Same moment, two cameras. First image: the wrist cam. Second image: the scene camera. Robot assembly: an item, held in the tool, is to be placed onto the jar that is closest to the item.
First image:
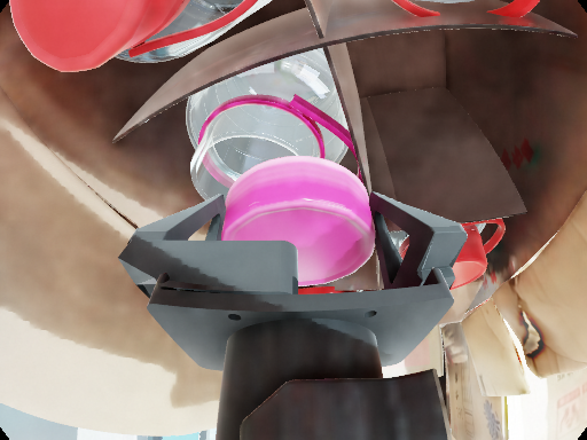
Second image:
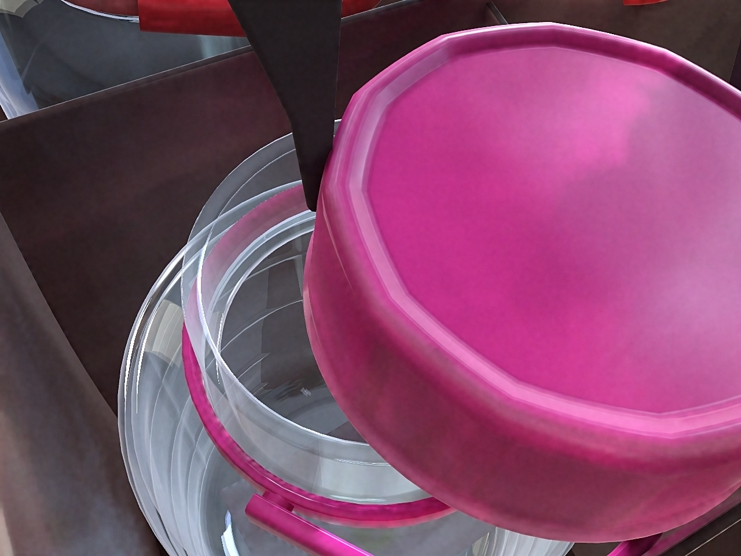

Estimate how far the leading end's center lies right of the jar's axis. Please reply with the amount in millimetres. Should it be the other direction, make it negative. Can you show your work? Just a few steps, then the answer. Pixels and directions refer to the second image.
Leading end at [543, 299], jar at [381, 267]
Gap along the axis ≈ 11.3 mm
Pushed straight on, it lands at [532, 321]
Its miss has a component of 159.4 px right
Scale that way ≈ 4.11 px/mm
Offset = 159.4 / 4.11 = 38.8 mm
Answer: 38.8
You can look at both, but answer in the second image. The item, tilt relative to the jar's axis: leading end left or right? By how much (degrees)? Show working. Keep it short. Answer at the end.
Leading end at [543, 299]
30 mm back along its center line: [588, 217]
If it were straight, that would be at [580, 228]
The difference has a component of 6.2 px right
At about 5.21 px/mm, that's 6.2 / 5.21 = 1.2 mm
Its rear end leans asin(1.2 / 30) = 2° that way, so its leading end points left
Answer: 2 degrees left
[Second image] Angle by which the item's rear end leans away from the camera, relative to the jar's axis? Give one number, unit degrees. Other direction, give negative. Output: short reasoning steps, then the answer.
Leading end at [543, 299]
30 mm back along its center line: [588, 217]
If it were straight, that would be at [580, 228]
The difference has a component of 13.3 px farther from the camera
At about 4.12 px/mm, that's 13.3 / 4.12 = 3.2 mm
Its rear end leans asin(3.2 / 30) = 6° that way, so its leading end points closer to the camera
Answer: 6
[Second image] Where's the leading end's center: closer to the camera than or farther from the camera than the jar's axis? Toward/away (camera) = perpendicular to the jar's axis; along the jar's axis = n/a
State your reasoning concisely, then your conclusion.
The second image: leading end at [543, 299], jar at [381, 267]
The first image: leading end at [297, 214], jar at [252, 186]
Let g be the gap along the axis, d the offset away from the second image's camera, and s the offset to the right in the second image
s ≈ 38.8 mm
In the second image it looks -3.0 mm out along the axis: 0.5 g + 0.85 d - 0.17 s = -3.0
In the first image it looks 12.8 mm out along the axis: 0.76 g - 0.65 d + 0.07 s = 12.8
Solving: g = 11.2 mm, d = -2.4 mm
Answer: closer
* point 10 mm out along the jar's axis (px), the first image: [249, 196]
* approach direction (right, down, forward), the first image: [0.07, -0.82, 0.57]
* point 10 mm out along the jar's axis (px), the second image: [384, 246]
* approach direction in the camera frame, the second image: [-0.05, 0.49, 0.87]
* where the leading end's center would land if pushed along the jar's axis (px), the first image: [298, 202]
